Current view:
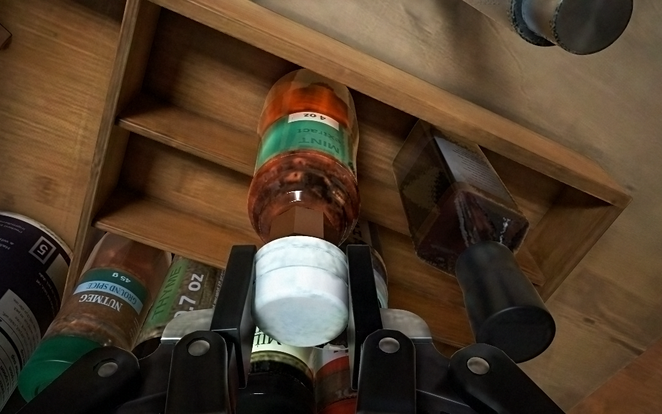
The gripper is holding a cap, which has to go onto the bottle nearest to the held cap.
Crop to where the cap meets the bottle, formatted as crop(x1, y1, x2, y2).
crop(200, 180, 370, 350)
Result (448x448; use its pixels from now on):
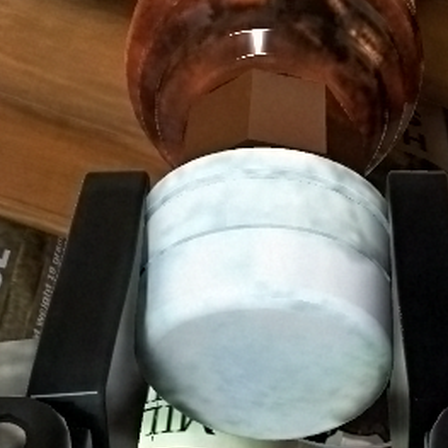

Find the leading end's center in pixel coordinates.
(267, 230)

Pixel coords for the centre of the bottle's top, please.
(266, 222)

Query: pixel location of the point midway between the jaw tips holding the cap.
(269, 235)

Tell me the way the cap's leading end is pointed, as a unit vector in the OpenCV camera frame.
[-0.02, -0.69, 0.73]

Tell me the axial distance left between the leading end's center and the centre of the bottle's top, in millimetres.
7 mm

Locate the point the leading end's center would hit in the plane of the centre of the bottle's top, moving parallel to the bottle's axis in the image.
(269, 195)

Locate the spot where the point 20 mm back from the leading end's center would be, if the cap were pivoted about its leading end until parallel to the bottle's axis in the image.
(262, 350)

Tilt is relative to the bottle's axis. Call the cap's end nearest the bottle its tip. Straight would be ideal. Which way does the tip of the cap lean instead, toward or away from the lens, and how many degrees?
Toward the lens, 13°

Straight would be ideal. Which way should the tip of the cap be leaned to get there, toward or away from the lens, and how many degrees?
Away from the lens, 13°

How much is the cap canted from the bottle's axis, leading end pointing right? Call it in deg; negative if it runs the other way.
-1

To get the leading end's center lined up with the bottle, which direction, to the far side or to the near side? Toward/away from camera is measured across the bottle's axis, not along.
far side
